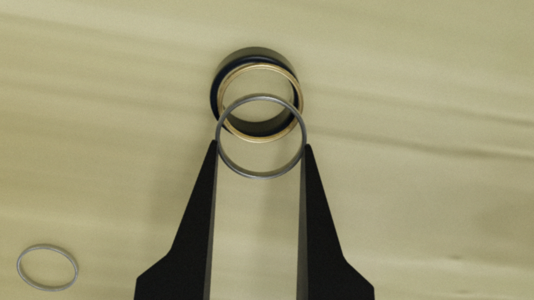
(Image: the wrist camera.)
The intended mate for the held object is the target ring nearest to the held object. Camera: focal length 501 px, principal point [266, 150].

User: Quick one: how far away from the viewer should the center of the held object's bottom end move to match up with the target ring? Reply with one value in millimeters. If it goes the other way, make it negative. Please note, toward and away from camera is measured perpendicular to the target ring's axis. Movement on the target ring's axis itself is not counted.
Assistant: -3

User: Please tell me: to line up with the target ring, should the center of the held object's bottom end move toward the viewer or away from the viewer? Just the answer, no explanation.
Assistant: toward

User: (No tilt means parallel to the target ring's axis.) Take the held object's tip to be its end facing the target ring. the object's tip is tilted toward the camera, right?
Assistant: no

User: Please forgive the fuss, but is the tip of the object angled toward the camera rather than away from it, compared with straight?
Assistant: No

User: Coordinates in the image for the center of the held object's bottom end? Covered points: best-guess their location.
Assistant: [261, 135]

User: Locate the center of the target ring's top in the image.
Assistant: [260, 105]

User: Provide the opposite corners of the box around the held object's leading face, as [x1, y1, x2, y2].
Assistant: [215, 92, 306, 175]

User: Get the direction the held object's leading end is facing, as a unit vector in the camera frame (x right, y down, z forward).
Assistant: [-0.01, -0.42, 0.91]

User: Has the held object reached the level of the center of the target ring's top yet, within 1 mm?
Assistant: no

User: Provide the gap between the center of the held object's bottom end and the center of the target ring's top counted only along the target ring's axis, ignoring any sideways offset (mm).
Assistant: 11

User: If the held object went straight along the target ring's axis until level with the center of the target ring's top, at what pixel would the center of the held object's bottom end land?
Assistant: [260, 115]
